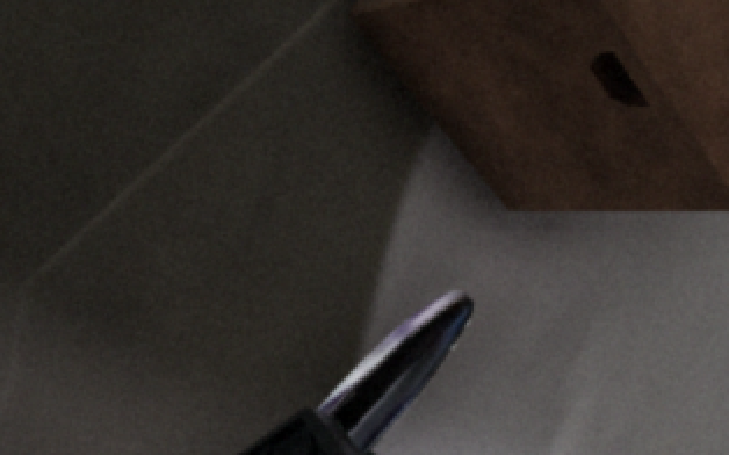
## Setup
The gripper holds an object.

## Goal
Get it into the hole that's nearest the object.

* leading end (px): (462, 293)
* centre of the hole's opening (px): (615, 81)
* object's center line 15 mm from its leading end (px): (370, 395)
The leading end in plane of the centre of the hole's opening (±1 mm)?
no
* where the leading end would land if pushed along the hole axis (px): (620, 72)
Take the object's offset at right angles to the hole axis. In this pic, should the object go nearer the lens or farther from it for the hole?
Farther
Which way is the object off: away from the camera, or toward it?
toward
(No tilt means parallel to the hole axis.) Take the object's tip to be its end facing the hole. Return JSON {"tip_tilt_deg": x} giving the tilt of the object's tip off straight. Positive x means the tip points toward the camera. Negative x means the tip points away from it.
{"tip_tilt_deg": 12}
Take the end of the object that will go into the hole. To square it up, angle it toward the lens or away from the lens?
Away from the lens
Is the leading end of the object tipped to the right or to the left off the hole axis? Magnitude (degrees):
right, 7°
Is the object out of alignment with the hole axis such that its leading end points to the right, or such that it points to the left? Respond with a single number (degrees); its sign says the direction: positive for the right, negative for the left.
7
